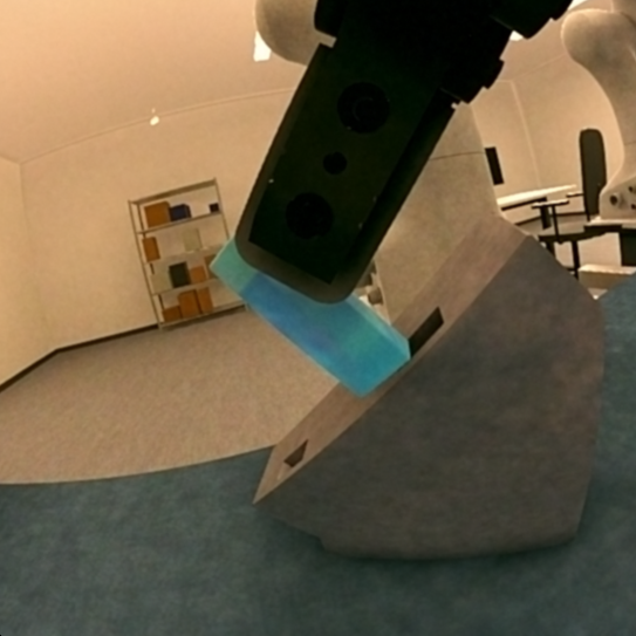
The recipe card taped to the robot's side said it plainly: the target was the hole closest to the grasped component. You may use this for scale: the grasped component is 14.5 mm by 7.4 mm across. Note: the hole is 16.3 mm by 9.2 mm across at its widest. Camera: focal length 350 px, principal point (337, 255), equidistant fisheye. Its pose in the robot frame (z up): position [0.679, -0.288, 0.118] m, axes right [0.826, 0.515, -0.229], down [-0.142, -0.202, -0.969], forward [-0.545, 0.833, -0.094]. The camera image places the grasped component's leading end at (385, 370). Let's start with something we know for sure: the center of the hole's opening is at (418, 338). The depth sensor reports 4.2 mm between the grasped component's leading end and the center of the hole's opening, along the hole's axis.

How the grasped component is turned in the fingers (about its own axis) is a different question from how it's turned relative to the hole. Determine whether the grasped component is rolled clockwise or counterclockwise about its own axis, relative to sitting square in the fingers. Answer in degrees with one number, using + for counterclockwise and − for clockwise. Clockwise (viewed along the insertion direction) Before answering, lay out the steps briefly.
Across its leading end, its midline runs from (362, 388) to (410, 349)
Square in the fingers, that would run from (362, 387) to (410, 351)
So it's rolled about 4° counterclockwise
Answer: 4
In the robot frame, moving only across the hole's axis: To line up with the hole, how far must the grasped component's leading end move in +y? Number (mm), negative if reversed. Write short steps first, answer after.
Move down in the image ≈ -9.9 mm, along [-0.51, -0.56, -0.65]
Move away from the camera ≈ 4.6 mm, along [-0.65, 0.75, -0.13]
y: -9.9 × -0.56 + 4.6 × 0.75 = 9.0 mm
Answer: 9.0
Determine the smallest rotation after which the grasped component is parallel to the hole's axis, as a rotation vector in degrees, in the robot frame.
[3, -7, -1]
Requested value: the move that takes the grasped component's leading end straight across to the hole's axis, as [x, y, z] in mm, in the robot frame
[2.1, 9.0, 5.8]
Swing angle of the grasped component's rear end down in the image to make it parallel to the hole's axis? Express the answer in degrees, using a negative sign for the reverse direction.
7
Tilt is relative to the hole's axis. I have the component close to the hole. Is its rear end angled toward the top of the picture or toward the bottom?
Top
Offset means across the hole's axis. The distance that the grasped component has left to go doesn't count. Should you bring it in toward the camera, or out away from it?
Out away from it
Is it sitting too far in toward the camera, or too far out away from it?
Too far in toward the camera
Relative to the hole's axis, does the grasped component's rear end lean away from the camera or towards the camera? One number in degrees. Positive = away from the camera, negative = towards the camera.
-3
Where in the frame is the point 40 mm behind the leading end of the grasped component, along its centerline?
(241, 244)
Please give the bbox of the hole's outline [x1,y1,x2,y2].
[396, 305, 444, 373]
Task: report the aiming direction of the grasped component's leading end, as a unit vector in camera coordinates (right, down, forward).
[0.74, 0.67, 0.10]
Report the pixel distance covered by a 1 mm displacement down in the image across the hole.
4.3
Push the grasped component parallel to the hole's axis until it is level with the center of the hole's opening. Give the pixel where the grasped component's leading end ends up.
(400, 379)
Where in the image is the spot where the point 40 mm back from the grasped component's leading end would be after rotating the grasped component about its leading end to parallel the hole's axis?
(228, 263)
